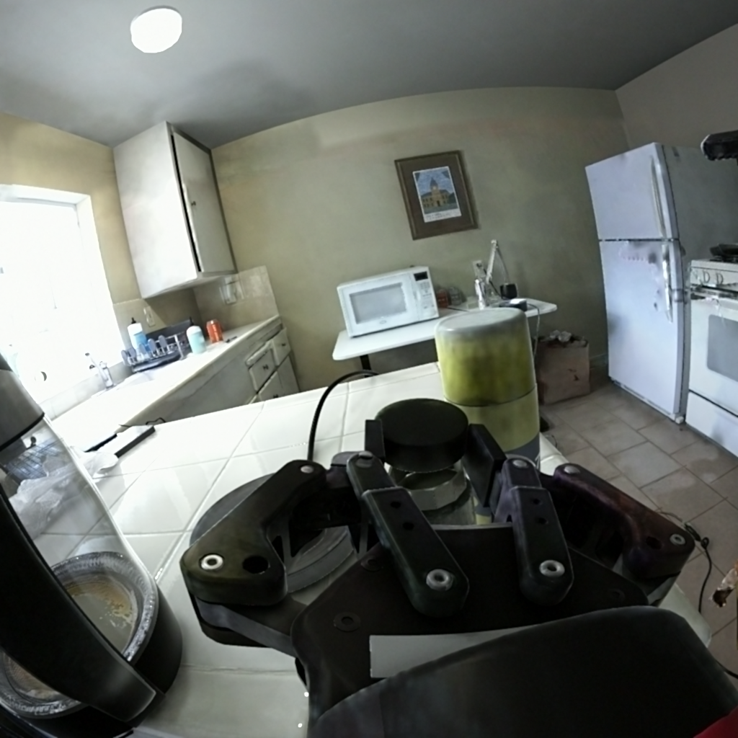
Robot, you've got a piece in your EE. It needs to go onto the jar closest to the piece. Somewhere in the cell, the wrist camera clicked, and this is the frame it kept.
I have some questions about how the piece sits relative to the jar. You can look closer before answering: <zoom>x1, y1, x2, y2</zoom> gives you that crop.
<zoom>340, 350, 510, 520</zoom>
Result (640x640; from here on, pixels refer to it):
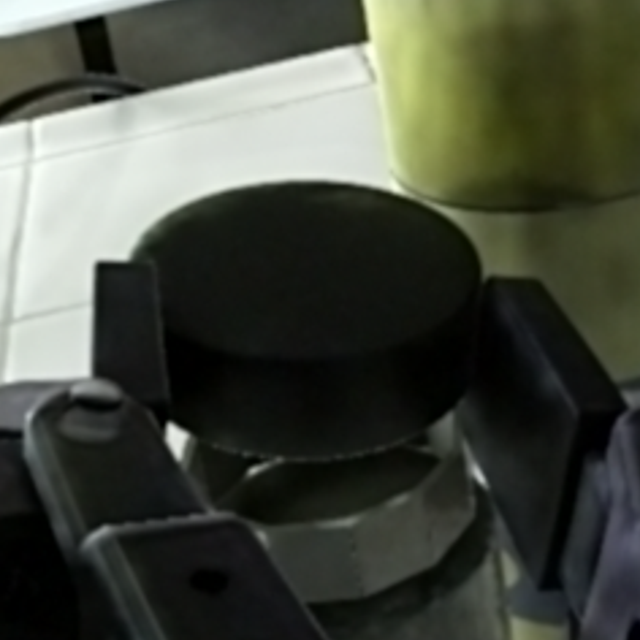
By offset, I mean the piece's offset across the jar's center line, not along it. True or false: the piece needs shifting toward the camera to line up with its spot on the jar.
True
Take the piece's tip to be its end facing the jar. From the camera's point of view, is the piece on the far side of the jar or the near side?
The far side
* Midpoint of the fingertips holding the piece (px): (307, 340)
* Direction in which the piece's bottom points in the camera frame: [0.08, 0.92, 0.39]
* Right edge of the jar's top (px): (466, 411)
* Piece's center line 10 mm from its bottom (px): (302, 289)
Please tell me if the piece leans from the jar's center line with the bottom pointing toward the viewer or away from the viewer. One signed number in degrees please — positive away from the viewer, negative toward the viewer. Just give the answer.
6.9
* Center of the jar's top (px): (321, 443)
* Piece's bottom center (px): (303, 355)
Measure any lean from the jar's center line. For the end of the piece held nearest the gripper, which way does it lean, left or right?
right
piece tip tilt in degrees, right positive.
-8.8
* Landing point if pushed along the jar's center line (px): (319, 434)
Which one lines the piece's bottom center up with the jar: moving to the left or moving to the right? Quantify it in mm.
0.0 mm
